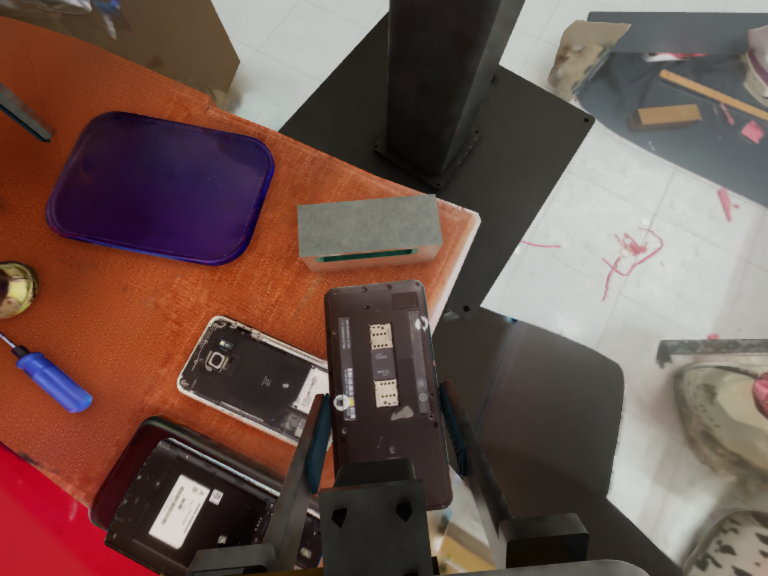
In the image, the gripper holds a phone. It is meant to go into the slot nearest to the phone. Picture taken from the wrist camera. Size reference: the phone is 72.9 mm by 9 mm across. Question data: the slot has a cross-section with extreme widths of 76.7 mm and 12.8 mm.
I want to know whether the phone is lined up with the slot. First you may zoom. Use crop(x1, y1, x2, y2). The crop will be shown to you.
crop(260, 190, 570, 500)
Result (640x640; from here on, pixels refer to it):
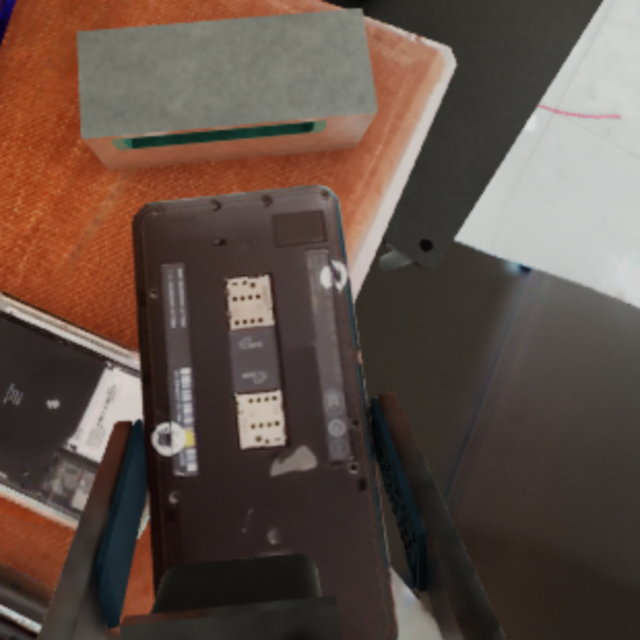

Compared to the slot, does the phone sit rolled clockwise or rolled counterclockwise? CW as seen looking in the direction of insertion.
Counterclockwise

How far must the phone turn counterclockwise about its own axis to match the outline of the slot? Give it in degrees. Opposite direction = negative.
-2

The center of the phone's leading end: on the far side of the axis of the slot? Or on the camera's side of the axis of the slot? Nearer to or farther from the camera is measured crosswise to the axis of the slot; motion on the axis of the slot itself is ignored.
Camera's side

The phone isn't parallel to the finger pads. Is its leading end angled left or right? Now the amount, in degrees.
0°
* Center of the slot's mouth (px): (220, 135)
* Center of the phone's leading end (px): (233, 195)
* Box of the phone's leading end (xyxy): [140, 183, 325, 206]
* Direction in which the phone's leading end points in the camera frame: [-0.11, -0.97, 0.21]
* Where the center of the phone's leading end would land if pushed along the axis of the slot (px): (225, 113)
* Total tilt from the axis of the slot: 0°
